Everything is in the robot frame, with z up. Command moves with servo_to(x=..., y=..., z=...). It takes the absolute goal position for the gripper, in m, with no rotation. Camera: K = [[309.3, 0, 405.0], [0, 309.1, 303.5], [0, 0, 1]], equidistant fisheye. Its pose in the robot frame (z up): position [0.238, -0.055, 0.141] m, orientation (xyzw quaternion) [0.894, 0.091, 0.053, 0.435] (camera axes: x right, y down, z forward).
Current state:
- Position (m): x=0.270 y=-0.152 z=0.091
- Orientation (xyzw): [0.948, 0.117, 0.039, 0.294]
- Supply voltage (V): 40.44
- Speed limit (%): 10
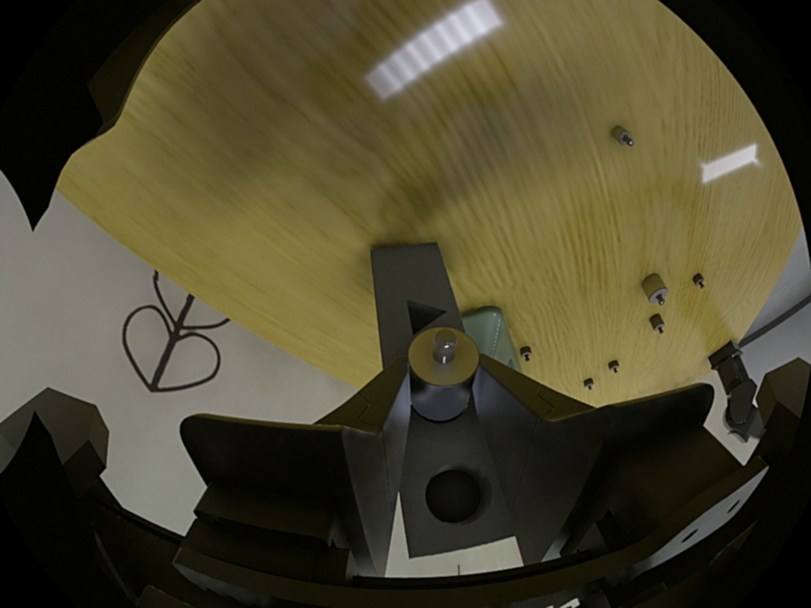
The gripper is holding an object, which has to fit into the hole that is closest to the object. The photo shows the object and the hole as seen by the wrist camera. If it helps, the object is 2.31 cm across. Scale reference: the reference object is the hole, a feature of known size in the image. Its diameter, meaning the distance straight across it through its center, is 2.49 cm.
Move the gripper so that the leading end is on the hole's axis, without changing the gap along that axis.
servo_to(x=0.271, y=-0.152, z=0.089)

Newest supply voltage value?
40.44 V
